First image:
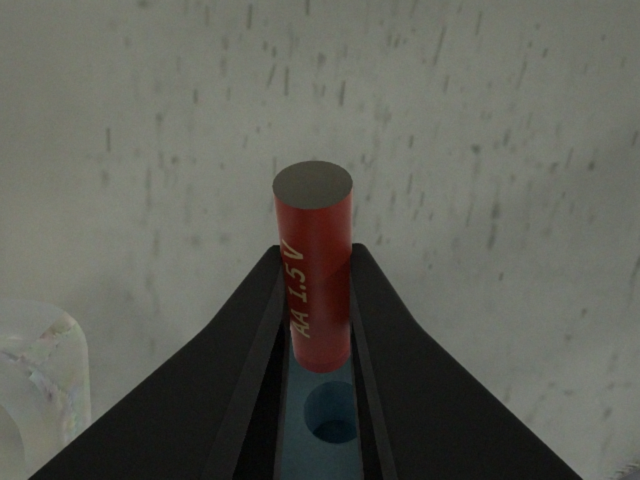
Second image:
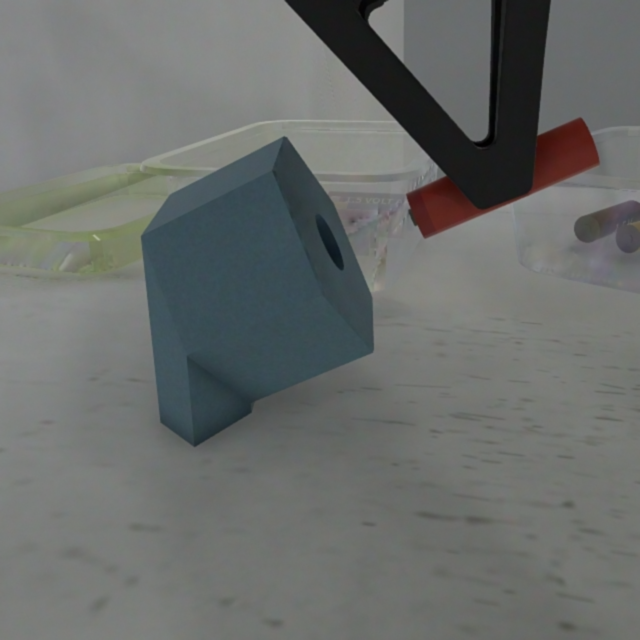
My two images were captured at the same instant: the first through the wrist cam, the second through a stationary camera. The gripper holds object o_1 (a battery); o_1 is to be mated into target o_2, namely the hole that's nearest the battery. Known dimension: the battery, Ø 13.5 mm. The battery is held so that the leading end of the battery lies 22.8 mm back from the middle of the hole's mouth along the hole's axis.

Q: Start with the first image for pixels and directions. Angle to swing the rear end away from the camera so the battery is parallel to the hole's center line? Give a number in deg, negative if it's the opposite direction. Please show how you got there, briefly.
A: If it were straight, the battery would be seen about 33° from end-on
It's seen about 34° from end-on
Its rear end leans 34 - 33 = 1° farther from the camera, so its leading end points closer to the camera
Answer: -1
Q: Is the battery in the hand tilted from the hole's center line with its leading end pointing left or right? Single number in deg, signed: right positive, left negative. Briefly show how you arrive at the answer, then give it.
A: Leading end at (322, 350)
30 mm back along its center line: (317, 263)
If it were straight, that would be at (318, 265)
The difference has a component of 1.1 px left
At about 5.13 px/mm, that's 1.1 / 5.13 = 0.2 mm
Its rear end leans asin(0.2 / 30) = 0° that way
Answer: 0
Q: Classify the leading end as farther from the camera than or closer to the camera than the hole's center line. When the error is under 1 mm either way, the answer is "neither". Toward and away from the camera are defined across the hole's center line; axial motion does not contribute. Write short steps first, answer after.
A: The first image: leading end at (322, 350), hole at (336, 410)
The second image: leading end at (411, 218), hole at (329, 241)
Let g be the gap along the axis, d the offset away from the first image's camera, and s the offset to the right in the first image
s ≈ -3.0 mm
In the first image it looks 13.5 mm out along the axis: 0.44 g + 0.9 d + 0.02 s = 13.5
In the second image it looks 23.1 mm out along the axis: 0.98 g + 0.03 d - 0.2 s = 23.1
Solving: g = 22.8 mm, d = 3.9 mm
Answer: Farther
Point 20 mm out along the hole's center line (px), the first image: (335, 371)
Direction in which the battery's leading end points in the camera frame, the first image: [0.04, 0.73, 0.69]
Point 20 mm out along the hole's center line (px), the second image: (395, 211)
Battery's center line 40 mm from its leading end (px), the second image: (553, 156)
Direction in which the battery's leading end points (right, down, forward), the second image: [-0.90, 0.37, 0.24]
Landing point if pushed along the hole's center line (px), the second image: (337, 251)
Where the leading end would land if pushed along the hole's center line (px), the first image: (324, 397)
